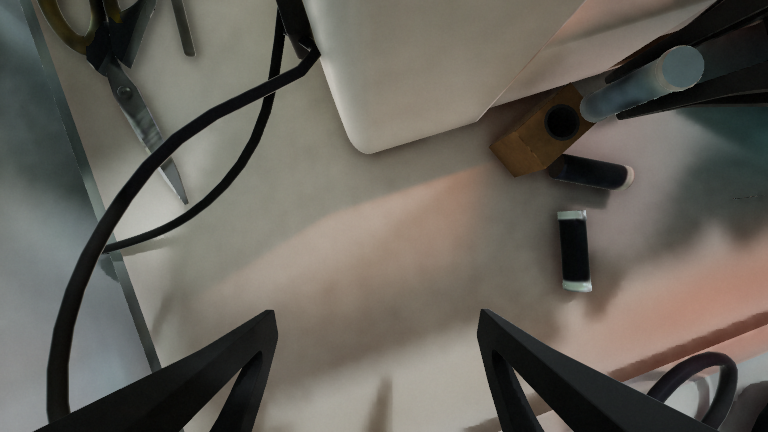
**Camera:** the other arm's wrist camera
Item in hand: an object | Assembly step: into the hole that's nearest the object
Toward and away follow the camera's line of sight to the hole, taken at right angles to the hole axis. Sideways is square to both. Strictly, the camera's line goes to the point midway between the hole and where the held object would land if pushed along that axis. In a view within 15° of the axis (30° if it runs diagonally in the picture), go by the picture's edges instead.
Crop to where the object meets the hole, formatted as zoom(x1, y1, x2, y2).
zoom(470, 0, 740, 270)
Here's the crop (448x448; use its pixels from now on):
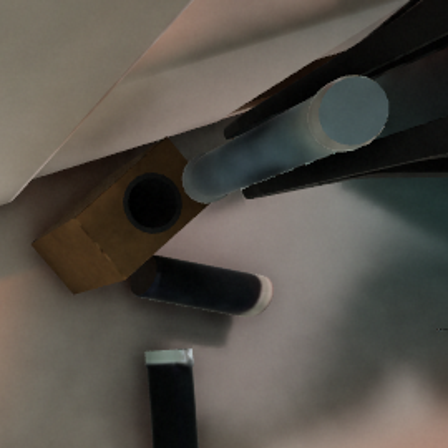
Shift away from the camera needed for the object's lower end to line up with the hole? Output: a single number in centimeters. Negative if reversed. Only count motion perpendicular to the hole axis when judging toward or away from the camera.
-0.31
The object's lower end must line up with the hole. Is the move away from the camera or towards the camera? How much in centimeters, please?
towards, 0.31 cm
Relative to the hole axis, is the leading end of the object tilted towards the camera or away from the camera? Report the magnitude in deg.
away, 8 degrees
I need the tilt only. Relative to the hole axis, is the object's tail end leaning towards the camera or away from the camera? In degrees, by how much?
towards, 8 degrees
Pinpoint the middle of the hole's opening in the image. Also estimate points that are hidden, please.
(152, 203)
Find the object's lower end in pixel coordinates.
(206, 178)
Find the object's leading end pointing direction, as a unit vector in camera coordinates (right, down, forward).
[0.05, -0.07, 1.00]
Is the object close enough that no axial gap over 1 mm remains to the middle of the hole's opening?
no
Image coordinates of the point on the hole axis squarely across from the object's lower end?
(197, 180)
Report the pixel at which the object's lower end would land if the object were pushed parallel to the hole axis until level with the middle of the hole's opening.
(160, 201)
